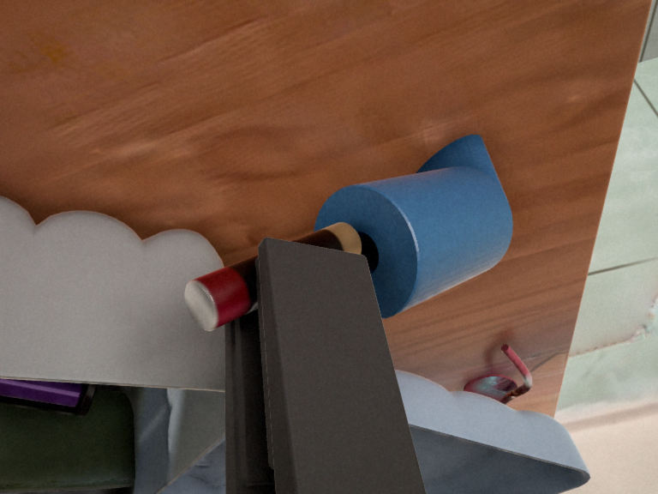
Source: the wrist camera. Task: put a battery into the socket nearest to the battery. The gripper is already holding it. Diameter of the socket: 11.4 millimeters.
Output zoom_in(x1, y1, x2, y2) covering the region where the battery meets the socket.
zoom_in(270, 180, 390, 300)
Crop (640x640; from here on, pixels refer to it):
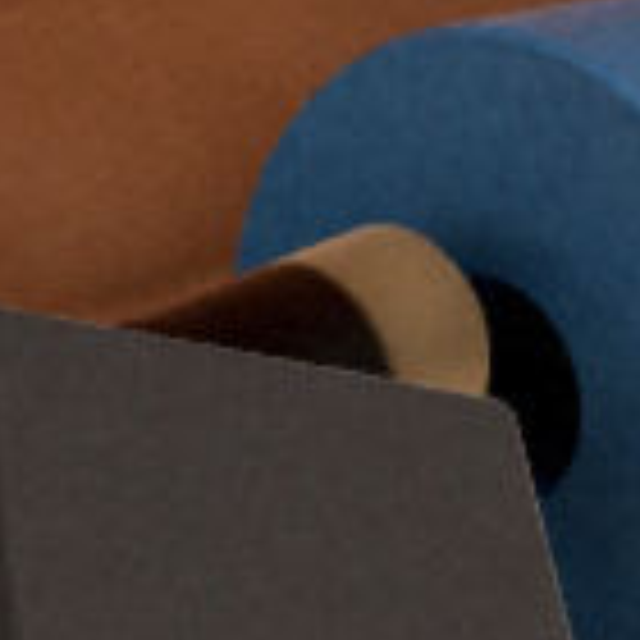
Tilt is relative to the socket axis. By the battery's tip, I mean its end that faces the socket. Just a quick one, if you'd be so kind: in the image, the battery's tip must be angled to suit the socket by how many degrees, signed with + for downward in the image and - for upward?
+5°
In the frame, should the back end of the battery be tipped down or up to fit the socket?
up
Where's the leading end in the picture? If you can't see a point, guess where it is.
(428, 322)
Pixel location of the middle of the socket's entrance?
(485, 393)
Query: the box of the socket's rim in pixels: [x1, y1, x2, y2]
[395, 274, 581, 510]
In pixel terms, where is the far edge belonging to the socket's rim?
(402, 417)
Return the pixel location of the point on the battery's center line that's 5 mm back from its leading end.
(356, 353)
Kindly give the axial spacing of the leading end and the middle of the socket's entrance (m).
0.003
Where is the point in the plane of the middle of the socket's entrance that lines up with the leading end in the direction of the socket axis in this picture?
(470, 309)
